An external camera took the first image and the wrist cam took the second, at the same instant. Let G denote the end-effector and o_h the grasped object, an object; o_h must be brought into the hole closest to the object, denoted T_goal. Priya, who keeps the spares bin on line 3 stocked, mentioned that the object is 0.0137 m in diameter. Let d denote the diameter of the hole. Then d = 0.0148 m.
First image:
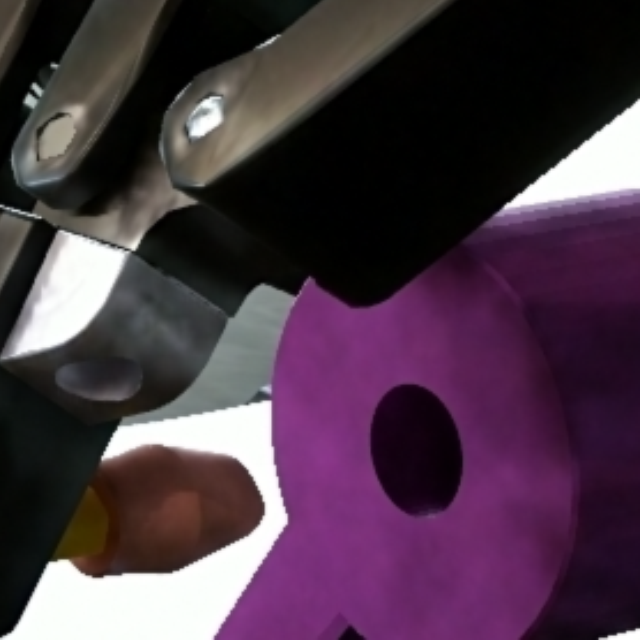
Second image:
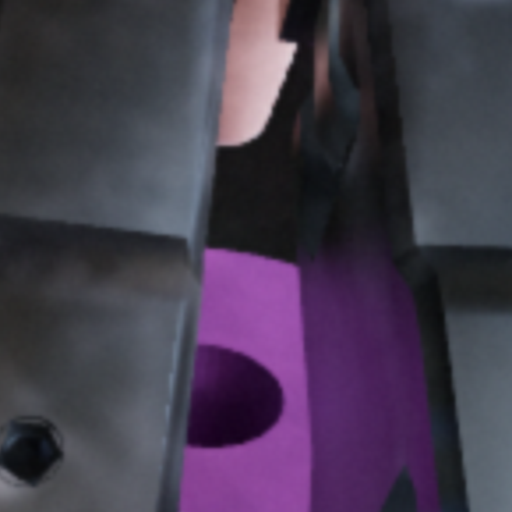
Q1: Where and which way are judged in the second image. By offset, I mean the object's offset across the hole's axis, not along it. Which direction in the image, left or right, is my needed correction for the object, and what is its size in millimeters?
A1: Right, 2 mm
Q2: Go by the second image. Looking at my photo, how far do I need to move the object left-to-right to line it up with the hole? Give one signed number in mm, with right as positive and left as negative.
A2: +2 mm
